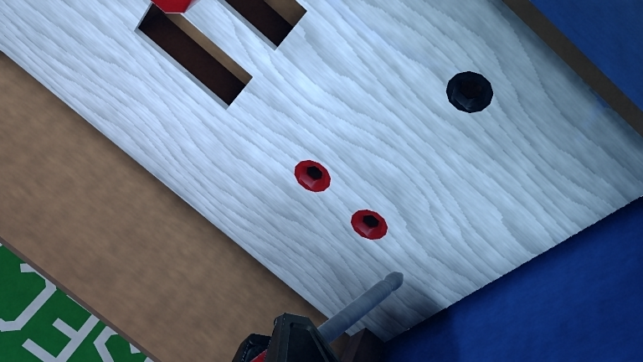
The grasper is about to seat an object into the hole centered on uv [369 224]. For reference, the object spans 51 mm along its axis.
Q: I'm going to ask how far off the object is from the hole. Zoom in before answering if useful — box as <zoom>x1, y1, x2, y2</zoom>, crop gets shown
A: <zoom>310, 122, 550, 362</zoom>
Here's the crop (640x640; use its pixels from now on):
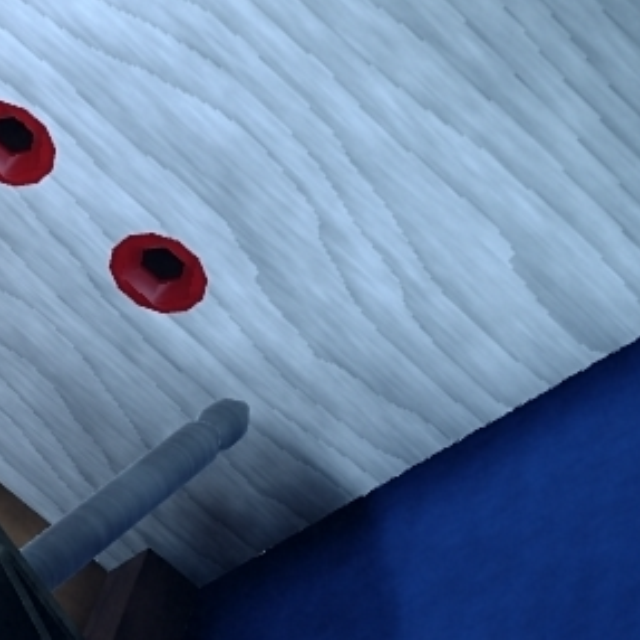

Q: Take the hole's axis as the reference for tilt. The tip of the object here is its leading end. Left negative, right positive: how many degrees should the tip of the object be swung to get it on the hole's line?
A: -19°

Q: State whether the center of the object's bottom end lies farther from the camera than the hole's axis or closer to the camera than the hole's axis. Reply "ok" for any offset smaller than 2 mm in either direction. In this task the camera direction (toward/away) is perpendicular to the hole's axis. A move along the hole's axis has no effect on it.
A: Closer

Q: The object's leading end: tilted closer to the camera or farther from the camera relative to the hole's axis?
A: Farther

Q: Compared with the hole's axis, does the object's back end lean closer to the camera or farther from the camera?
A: Closer

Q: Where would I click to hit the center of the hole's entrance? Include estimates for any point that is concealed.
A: (158, 273)

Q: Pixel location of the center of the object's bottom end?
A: (242, 408)

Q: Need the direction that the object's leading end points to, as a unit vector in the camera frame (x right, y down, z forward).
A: [0.57, -0.27, 0.77]

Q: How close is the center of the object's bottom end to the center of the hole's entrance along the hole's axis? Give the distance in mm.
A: 17.9 mm

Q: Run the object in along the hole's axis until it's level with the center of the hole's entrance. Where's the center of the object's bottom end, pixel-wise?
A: (289, 282)
